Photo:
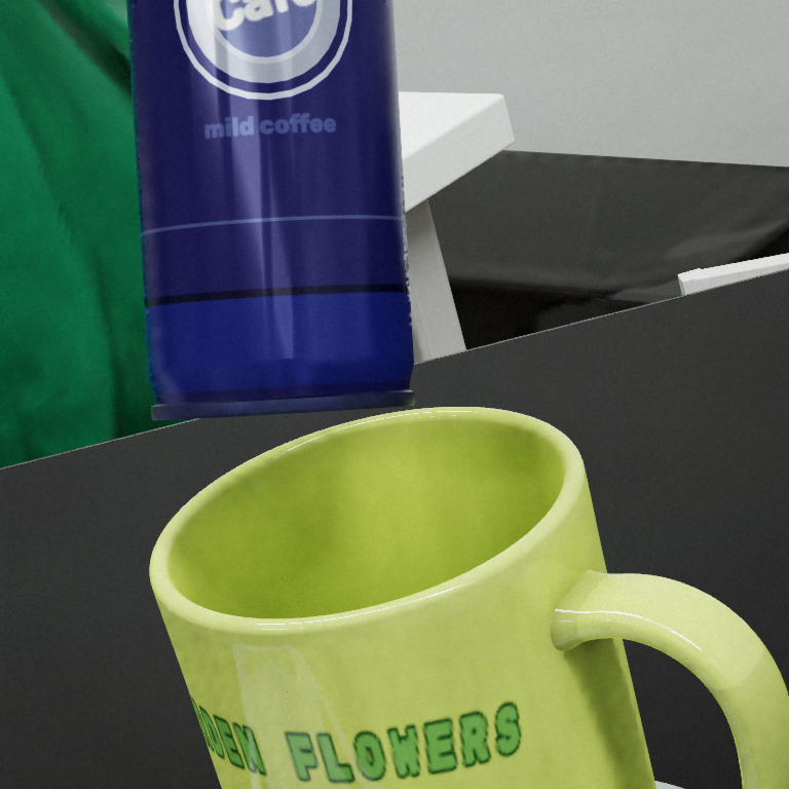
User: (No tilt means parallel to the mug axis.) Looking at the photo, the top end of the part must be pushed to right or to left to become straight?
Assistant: left

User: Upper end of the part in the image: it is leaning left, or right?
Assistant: right

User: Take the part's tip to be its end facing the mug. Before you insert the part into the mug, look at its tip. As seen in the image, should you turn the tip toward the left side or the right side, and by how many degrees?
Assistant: The right side, 13 degrees

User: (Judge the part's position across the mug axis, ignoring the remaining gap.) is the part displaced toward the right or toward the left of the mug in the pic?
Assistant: toward the left

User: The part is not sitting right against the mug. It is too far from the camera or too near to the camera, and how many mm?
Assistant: Too far from the camera, by 5.5 mm.

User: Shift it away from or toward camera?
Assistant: Toward

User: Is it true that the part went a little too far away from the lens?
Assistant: Yes

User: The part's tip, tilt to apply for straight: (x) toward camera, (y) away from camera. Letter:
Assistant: y

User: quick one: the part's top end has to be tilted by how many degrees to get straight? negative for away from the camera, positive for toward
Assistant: +23°
